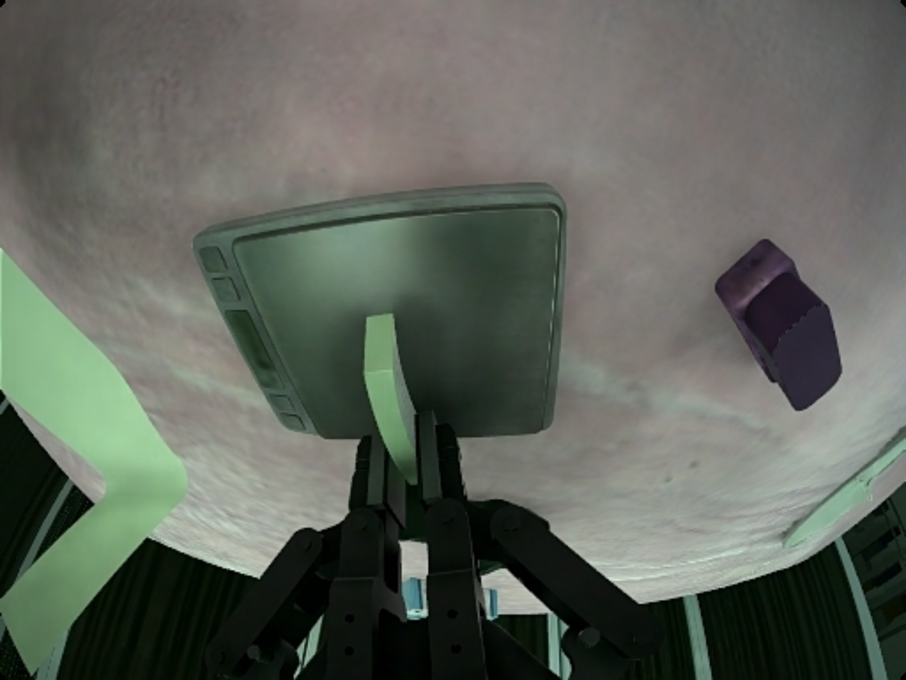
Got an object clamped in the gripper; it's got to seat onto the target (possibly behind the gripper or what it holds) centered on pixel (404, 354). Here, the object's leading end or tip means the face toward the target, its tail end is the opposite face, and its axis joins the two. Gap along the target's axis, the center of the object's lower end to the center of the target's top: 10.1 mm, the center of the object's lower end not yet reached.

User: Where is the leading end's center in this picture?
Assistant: (399, 393)
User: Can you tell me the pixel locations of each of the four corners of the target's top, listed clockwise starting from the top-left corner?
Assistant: (226, 240), (564, 203), (544, 436), (316, 440)
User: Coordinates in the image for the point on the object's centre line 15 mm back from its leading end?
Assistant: (401, 432)
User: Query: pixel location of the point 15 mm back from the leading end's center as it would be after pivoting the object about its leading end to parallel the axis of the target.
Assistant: (393, 428)
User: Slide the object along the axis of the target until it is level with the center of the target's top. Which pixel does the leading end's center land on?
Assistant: (403, 373)
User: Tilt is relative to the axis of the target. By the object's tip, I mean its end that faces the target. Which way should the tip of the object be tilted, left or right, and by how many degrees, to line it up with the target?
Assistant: Right, 10.5 degrees
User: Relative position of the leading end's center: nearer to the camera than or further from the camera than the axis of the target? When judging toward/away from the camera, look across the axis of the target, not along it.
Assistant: Further
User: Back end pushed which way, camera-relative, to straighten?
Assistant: Toward the camera.
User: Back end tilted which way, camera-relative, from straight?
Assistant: Away from the camera.
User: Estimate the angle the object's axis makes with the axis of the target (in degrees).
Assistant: 13.2 degrees
